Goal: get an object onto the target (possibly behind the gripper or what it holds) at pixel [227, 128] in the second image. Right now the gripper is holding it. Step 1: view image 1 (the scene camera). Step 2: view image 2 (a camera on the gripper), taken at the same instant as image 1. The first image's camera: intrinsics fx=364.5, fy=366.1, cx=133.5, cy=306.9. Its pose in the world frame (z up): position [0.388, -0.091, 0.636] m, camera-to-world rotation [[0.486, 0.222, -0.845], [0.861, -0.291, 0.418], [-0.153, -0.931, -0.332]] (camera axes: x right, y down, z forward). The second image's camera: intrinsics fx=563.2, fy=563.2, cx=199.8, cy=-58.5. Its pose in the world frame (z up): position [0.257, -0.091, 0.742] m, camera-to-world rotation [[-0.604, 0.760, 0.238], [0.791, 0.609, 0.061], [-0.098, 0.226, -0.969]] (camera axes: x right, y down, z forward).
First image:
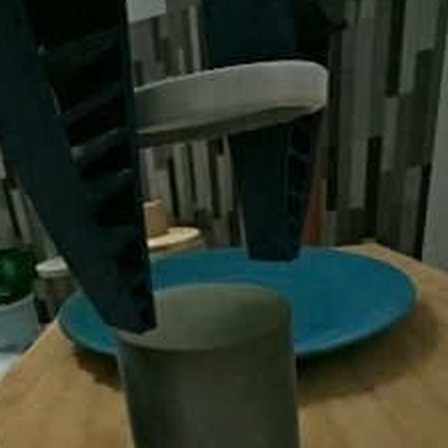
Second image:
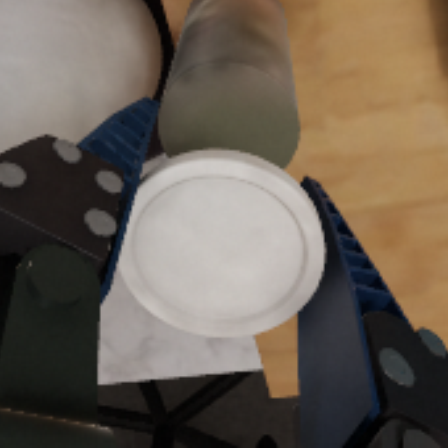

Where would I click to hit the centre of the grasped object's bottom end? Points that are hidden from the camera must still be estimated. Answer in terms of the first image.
(198, 132)

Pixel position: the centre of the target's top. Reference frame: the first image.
(197, 309)

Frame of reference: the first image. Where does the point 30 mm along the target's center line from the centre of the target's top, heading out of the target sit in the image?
(182, 164)

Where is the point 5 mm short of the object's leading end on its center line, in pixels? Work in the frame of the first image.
(195, 101)

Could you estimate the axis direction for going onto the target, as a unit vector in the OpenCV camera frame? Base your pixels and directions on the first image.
[0.15, 0.93, 0.33]

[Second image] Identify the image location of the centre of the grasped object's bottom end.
(219, 236)

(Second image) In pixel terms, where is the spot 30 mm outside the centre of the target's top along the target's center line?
(220, 204)

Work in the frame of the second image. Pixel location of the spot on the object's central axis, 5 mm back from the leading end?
(218, 254)

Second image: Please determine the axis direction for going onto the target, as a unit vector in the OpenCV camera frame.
[0.10, -0.23, 0.97]

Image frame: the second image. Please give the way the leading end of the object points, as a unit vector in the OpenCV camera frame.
[0.09, -0.22, 0.97]

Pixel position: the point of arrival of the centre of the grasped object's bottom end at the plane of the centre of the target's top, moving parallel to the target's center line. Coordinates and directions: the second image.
(227, 141)

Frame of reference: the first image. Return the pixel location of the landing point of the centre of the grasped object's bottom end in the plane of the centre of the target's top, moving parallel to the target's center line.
(213, 308)

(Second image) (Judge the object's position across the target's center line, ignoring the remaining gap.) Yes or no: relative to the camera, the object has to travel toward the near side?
Yes

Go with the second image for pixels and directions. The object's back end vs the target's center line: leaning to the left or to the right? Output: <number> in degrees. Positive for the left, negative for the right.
-1
